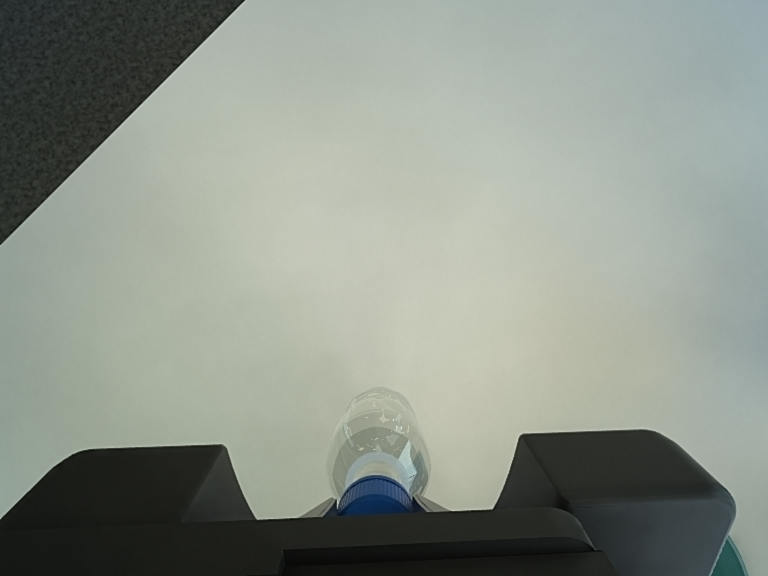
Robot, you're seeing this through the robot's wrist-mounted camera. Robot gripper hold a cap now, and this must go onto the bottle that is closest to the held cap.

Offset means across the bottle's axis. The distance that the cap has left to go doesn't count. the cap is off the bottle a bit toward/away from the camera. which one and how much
toward, 6.2 mm
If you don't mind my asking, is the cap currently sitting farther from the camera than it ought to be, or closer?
closer
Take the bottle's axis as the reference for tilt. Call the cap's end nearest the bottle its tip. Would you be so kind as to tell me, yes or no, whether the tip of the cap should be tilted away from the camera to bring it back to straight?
Yes
